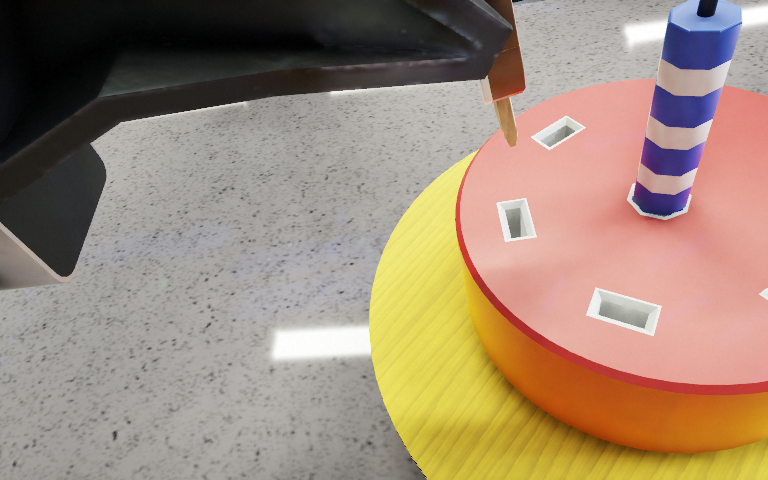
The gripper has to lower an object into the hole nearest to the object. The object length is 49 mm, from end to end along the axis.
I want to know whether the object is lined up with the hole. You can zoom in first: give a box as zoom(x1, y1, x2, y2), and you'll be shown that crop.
zoom(350, 40, 610, 300)
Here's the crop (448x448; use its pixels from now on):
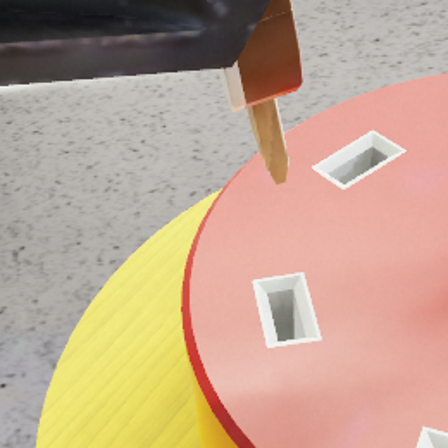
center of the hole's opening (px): (285, 309)
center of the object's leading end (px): (275, 167)
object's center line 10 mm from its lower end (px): (261, 107)
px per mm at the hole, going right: 6.7
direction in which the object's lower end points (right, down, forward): [0.34, 0.61, 0.72]

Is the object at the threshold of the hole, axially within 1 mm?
no
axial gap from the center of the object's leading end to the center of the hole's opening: 26.6 mm
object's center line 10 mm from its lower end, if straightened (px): (273, 105)
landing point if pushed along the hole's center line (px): (279, 299)

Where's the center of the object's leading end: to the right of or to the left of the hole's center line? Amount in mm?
0.9 mm left

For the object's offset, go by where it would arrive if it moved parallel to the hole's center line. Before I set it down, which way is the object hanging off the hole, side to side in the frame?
Left

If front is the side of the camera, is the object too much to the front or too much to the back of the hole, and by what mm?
Too much to the back, 2.0 mm.

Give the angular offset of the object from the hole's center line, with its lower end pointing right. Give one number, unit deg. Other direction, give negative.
8

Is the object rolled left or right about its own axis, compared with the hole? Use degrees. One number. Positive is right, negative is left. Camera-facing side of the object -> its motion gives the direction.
3
